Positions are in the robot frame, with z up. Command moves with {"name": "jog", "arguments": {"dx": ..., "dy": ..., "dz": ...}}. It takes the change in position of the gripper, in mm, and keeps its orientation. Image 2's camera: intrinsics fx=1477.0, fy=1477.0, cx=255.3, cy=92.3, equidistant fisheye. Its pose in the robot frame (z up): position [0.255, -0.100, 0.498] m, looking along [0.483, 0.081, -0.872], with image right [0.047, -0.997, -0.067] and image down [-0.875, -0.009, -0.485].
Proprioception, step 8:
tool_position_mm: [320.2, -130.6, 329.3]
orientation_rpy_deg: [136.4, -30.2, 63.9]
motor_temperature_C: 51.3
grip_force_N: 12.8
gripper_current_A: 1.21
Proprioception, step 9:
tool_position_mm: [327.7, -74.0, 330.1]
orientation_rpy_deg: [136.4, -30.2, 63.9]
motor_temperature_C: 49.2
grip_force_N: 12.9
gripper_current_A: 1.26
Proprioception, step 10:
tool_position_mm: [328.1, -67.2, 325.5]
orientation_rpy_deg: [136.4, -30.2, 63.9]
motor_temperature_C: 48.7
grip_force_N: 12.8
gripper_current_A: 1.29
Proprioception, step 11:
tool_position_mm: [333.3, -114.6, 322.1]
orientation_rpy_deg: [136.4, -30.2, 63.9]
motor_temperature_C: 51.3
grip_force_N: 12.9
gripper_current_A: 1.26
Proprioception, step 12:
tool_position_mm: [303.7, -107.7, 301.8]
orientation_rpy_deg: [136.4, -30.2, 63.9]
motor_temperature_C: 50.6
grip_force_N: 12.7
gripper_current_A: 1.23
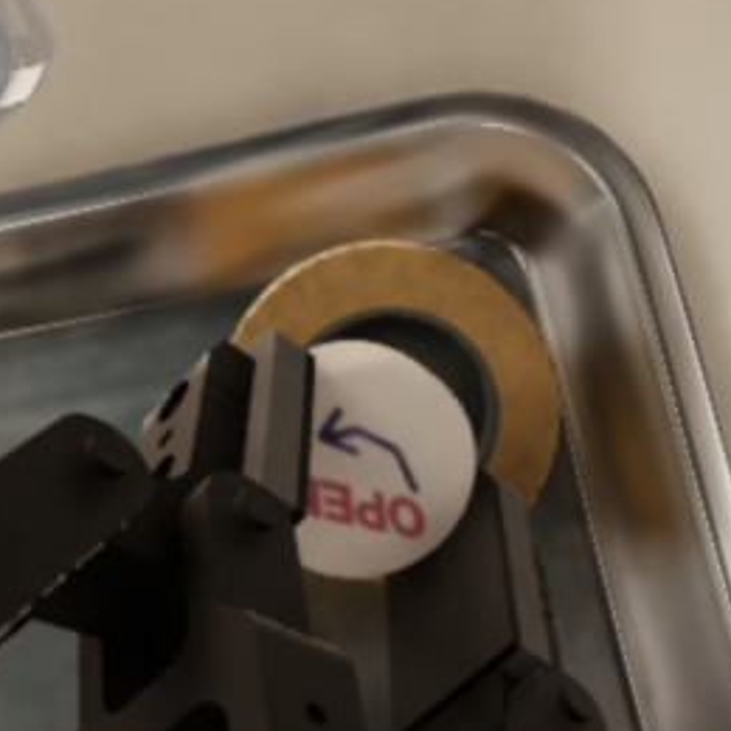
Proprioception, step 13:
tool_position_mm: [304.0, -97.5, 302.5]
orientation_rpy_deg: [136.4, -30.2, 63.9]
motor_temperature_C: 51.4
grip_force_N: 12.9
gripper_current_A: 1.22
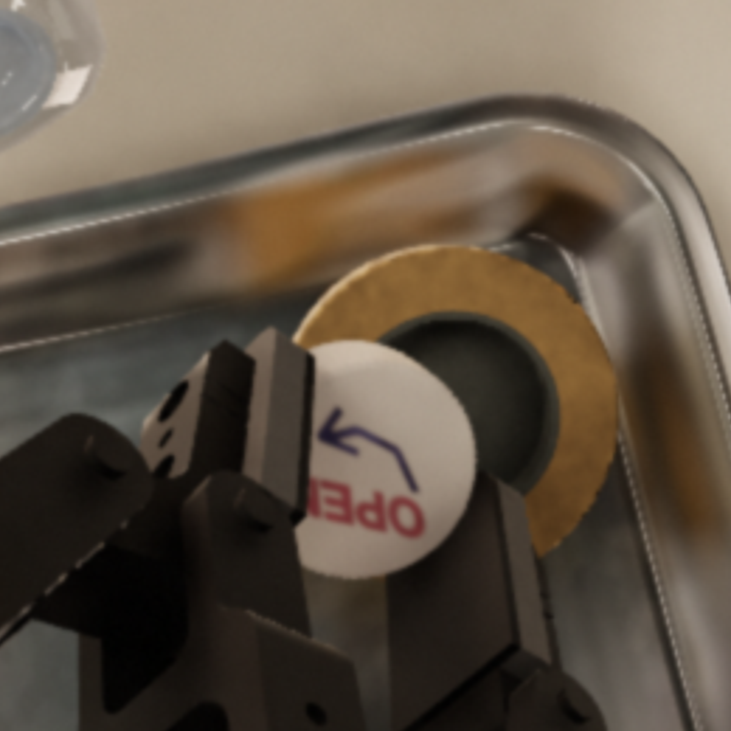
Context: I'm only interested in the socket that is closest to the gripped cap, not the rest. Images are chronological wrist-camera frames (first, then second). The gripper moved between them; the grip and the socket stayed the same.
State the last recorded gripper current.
1.22 A
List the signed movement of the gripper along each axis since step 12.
[0.3, 10.2, 0.7]
